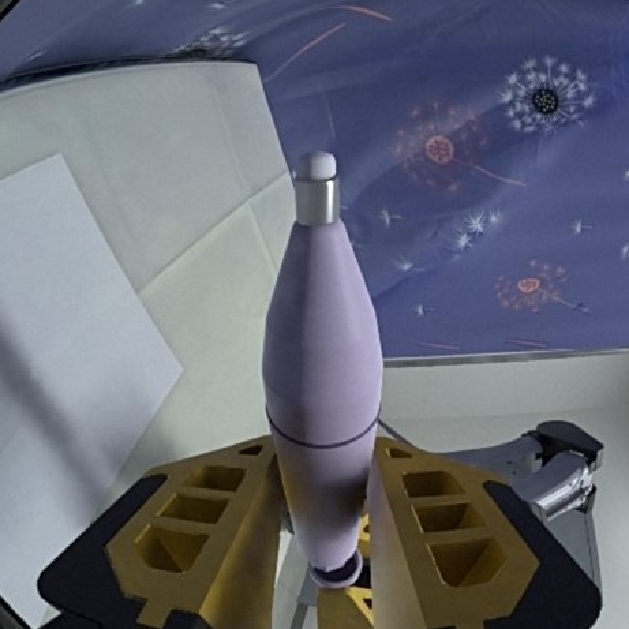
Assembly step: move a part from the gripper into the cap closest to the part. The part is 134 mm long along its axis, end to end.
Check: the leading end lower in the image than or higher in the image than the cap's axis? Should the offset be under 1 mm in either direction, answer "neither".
higher
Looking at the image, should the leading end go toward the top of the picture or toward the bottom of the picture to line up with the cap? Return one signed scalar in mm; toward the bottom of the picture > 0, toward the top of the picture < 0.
3.1
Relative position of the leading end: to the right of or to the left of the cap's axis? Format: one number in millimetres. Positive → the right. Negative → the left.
-2.9
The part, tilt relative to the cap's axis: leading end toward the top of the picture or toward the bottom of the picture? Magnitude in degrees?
4.8° down
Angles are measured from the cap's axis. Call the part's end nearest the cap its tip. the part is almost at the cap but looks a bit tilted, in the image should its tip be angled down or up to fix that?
its tip should be angled up.
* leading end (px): (327, 551)
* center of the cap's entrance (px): (335, 560)
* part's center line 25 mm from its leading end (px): (326, 529)
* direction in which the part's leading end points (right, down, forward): [0.03, 0.79, 0.61]
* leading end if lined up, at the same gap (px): (335, 558)
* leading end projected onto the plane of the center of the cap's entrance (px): (327, 553)
